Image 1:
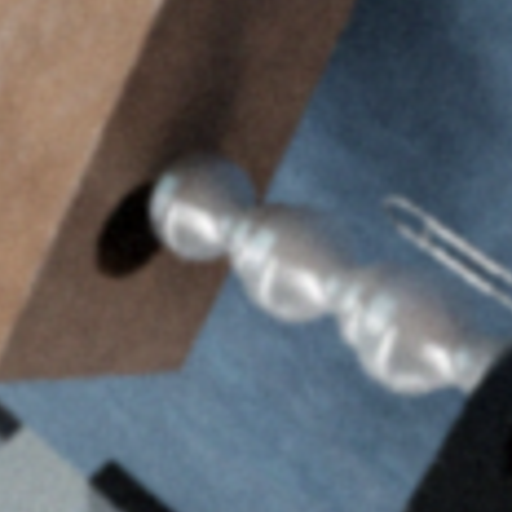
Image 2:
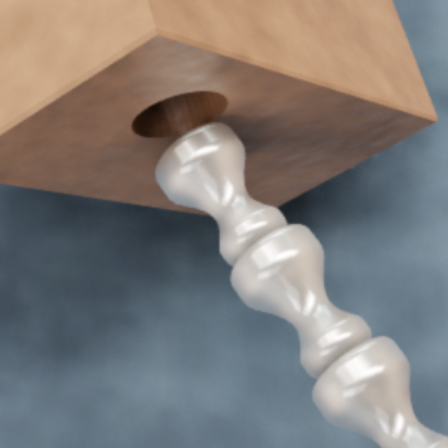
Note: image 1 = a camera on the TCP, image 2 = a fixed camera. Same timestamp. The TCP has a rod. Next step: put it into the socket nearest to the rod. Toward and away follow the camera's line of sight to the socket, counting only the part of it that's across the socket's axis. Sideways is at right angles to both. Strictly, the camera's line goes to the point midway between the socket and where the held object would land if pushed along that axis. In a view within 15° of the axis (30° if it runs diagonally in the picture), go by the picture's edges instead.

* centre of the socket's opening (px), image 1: (136, 229)
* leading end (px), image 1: (190, 199)
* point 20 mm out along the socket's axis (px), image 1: (286, 326)
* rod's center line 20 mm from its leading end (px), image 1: (313, 269)
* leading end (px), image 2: (190, 150)
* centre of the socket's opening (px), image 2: (180, 115)
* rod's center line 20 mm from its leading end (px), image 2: (284, 279)
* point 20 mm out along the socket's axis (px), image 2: (227, 275)
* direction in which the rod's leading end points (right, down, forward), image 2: [-0.56, -0.69, 0.47]
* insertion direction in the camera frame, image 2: [-0.28, -0.86, 0.43]
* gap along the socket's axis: 2.3 mm
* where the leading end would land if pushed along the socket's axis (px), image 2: (185, 133)
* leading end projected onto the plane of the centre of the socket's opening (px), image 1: (174, 189)
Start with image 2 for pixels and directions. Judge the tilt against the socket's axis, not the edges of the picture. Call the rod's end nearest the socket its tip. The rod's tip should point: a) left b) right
b
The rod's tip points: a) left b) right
a
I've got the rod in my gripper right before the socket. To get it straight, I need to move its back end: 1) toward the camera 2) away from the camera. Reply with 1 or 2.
2
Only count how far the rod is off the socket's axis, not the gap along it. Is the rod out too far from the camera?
Yes
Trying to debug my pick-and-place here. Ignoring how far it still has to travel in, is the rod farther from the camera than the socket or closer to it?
Farther
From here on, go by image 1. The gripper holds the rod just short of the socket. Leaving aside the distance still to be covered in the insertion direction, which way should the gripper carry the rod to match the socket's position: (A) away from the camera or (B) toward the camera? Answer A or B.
B
